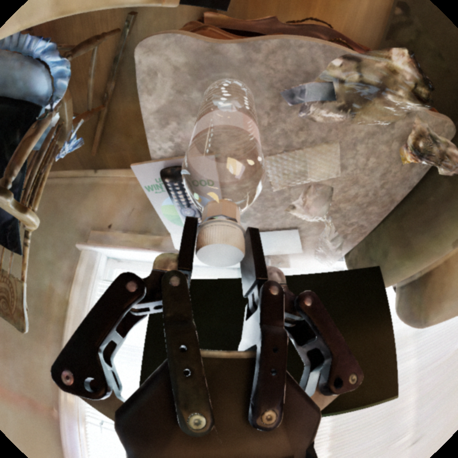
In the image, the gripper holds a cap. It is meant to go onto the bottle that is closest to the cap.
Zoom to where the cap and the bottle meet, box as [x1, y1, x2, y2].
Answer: [180, 190, 280, 290]
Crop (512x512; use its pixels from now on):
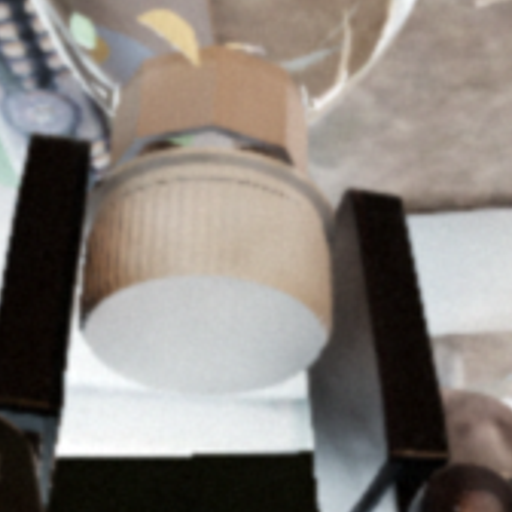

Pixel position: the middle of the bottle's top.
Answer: (207, 183)

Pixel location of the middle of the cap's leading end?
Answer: (207, 227)

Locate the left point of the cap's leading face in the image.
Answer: (80, 222)

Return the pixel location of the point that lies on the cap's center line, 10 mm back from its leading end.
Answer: (205, 298)

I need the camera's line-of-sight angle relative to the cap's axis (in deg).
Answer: 54

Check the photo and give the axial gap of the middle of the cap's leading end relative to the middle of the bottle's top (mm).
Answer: 6.3

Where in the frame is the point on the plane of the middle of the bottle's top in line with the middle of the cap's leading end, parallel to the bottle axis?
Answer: (210, 182)

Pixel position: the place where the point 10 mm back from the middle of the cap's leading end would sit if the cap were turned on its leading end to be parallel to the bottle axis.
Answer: (203, 302)

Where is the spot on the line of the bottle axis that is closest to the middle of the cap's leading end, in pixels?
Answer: (204, 227)

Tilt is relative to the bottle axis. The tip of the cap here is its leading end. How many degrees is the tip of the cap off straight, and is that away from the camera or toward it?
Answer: 6°, away from the camera

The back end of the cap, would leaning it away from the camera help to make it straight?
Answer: Yes

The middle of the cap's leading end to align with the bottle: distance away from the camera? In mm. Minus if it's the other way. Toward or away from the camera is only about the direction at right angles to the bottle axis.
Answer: 0.1
